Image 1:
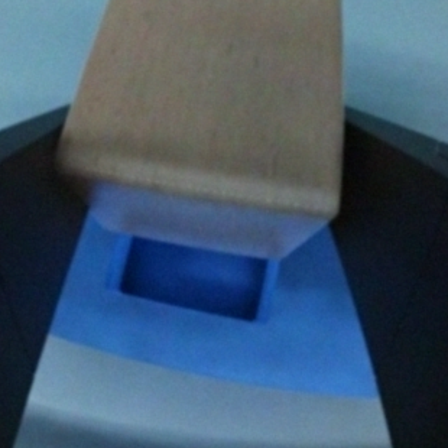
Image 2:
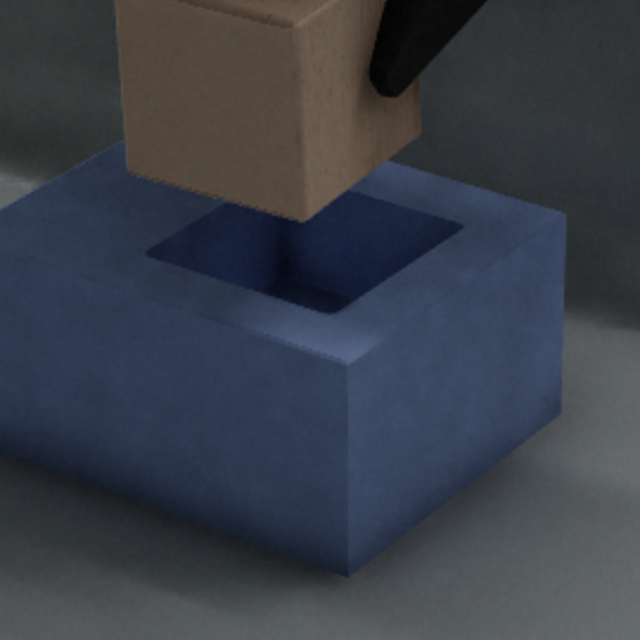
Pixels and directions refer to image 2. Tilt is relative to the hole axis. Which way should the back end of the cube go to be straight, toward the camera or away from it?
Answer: Away from the camera, by 2°.
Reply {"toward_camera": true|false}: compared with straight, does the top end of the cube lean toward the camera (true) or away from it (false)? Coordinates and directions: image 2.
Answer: {"toward_camera": true}
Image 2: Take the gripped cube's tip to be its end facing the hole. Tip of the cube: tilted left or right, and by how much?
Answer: Right by 2°
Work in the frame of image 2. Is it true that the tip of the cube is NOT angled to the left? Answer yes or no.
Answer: yes
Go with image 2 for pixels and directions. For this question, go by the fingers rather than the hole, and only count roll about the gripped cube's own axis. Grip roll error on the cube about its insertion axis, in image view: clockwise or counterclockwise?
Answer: clockwise
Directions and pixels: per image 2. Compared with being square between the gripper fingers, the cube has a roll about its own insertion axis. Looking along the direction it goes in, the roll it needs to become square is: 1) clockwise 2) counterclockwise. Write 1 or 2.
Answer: 2
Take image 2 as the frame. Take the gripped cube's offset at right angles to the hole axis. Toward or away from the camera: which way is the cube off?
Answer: Toward the camera
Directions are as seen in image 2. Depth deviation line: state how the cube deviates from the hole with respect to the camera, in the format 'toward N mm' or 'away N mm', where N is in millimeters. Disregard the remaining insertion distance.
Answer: toward 11.8 mm
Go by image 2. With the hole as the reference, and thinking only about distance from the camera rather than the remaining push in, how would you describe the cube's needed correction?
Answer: Further from the camera
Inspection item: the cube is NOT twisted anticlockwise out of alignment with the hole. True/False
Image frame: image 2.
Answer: False
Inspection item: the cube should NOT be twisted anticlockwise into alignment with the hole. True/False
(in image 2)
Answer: True
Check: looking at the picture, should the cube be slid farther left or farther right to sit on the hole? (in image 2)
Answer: Farther right
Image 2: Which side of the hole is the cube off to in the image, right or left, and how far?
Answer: Left, 6.1 mm
